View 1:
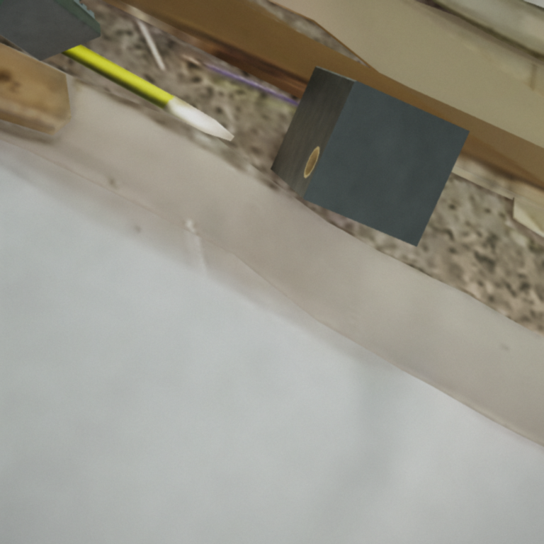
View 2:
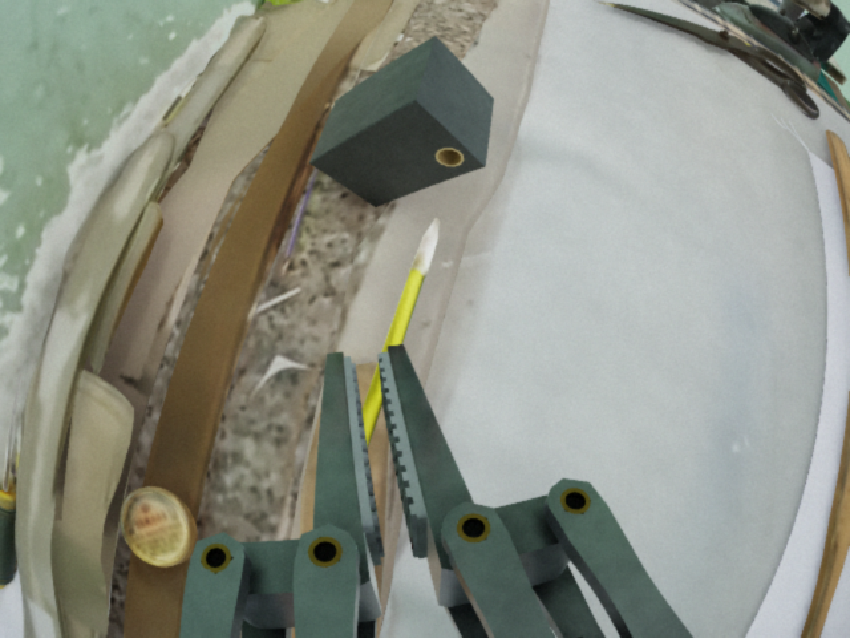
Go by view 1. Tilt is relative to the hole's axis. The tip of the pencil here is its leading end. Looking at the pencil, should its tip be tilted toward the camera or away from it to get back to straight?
away

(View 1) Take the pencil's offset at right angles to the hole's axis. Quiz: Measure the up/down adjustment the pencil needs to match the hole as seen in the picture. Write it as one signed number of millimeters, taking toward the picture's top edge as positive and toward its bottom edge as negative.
+3 mm

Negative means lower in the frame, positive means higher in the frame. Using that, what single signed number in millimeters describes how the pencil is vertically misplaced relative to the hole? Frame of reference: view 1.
-3 mm

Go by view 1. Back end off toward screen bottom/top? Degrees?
Toward screen top, 6°

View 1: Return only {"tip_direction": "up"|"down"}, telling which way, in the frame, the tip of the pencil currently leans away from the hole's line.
{"tip_direction": "down"}

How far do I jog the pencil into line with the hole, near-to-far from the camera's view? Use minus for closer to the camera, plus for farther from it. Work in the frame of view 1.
-4 mm

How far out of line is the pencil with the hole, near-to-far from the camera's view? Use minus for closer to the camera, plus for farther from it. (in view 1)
+4 mm

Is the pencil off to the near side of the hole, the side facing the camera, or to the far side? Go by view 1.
far
